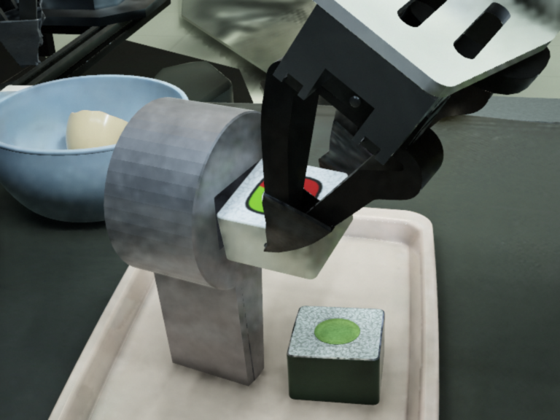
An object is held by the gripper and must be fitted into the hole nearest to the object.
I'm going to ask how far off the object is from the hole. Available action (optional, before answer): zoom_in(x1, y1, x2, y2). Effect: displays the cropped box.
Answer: zoom_in(140, 120, 320, 300)
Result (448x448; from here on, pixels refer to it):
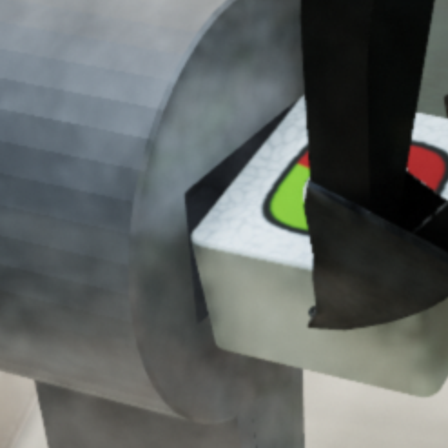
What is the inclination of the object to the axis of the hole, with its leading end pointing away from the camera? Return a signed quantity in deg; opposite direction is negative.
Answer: -0.6
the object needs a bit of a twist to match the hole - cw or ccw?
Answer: cw
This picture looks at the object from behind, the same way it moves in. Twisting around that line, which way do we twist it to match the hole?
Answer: Clockwise.
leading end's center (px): [257, 216]
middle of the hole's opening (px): [256, 202]
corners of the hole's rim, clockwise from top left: [184, 192], [313, 85], [321, 211], [197, 325]
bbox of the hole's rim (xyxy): [184, 85, 321, 325]
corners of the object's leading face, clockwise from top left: [303, 89], [323, 195], [210, 347], [184, 239]
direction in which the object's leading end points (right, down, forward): [-0.88, -0.19, 0.43]
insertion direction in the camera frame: [-0.88, -0.18, 0.44]
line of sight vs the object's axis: 62.4°
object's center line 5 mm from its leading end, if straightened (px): [286, 222]
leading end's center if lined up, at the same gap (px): [263, 203]
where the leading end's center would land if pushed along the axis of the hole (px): [251, 215]
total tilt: 0.7°
